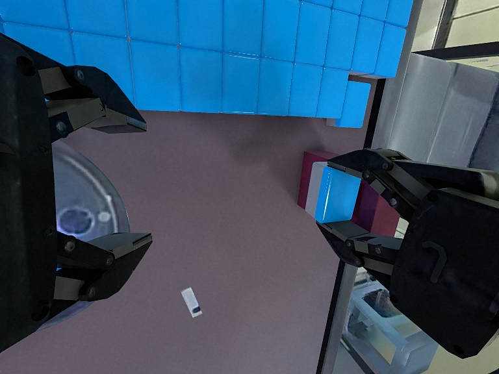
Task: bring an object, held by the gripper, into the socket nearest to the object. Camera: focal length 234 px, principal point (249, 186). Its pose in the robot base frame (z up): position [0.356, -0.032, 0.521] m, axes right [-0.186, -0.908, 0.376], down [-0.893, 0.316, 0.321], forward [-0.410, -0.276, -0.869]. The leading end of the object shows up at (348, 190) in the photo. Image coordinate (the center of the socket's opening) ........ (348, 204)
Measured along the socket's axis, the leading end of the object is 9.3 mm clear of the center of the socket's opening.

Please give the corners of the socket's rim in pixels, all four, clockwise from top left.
(342, 175), (365, 183), (353, 233), (334, 220)

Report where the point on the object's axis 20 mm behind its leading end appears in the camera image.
(330, 191)

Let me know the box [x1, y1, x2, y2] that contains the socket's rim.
[334, 175, 365, 233]

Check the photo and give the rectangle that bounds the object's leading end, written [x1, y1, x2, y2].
[334, 161, 364, 219]

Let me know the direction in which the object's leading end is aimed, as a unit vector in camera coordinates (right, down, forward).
[0.95, -0.05, 0.32]

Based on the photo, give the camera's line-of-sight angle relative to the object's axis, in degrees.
49

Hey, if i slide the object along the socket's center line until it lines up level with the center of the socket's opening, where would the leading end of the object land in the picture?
(355, 189)

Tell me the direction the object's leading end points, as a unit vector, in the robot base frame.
[-0.26, -0.96, 0.07]

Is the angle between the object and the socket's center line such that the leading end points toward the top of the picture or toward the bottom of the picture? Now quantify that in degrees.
2 degrees down

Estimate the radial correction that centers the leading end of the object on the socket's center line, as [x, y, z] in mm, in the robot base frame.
[-17.0, 4.5, -4.8]

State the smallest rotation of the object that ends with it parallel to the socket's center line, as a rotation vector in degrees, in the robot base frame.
[4, -1, 0]

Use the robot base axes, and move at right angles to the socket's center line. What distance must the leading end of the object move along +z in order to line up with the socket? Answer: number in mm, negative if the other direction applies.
-5

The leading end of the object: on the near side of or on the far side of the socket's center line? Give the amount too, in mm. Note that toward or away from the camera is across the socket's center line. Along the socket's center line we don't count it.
12 mm to the near side

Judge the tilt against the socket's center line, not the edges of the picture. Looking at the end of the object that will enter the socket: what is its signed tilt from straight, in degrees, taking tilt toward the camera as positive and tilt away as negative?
3°

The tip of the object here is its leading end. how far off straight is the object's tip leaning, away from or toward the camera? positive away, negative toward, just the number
-3°

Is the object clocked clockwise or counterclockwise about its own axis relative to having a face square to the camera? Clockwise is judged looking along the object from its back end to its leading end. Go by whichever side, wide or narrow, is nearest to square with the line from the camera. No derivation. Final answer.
Clockwise
